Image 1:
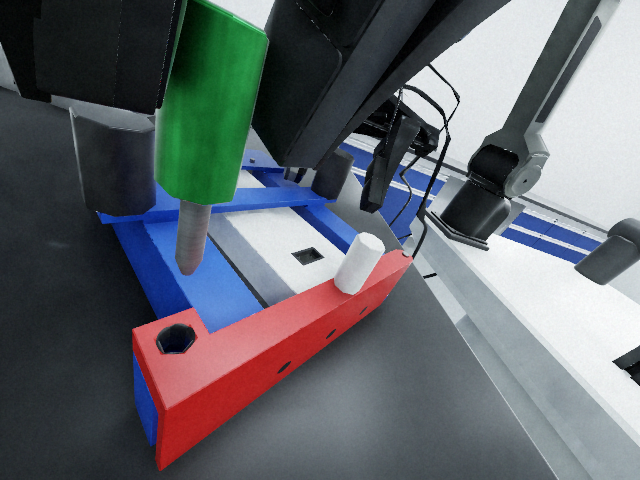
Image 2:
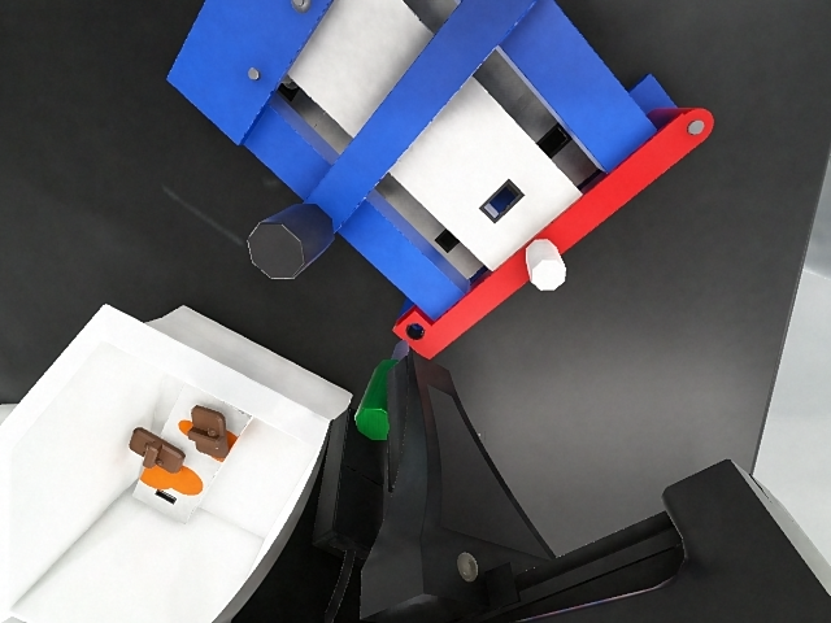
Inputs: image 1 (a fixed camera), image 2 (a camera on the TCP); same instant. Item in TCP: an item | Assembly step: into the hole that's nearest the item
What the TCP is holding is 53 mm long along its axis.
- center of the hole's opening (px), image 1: [176, 338]
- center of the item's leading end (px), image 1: [187, 272]
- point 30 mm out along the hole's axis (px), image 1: [186, 255]
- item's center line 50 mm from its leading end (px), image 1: [218, 35]
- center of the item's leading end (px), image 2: [404, 341]
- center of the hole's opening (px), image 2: [415, 331]
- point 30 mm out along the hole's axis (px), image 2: [403, 366]
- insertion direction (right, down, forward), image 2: [0.16, -0.44, 0.88]
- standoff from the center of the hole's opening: 19.5 mm
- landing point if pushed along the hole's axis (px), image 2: [412, 321]
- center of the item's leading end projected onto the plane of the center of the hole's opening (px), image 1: [181, 320]

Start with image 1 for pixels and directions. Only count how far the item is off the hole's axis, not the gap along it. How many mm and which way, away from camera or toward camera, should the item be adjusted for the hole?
5.7 mm toward the camera.

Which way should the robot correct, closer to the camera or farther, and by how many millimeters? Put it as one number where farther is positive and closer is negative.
-5.7 mm

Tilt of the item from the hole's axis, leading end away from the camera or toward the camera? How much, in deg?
away, 1°

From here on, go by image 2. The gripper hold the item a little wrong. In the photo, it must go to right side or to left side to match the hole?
Right side

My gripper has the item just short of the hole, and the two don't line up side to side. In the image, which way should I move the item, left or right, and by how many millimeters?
Right, 3.0 mm

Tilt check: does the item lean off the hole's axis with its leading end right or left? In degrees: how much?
left, 1°

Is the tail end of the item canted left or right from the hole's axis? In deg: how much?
right, 1°
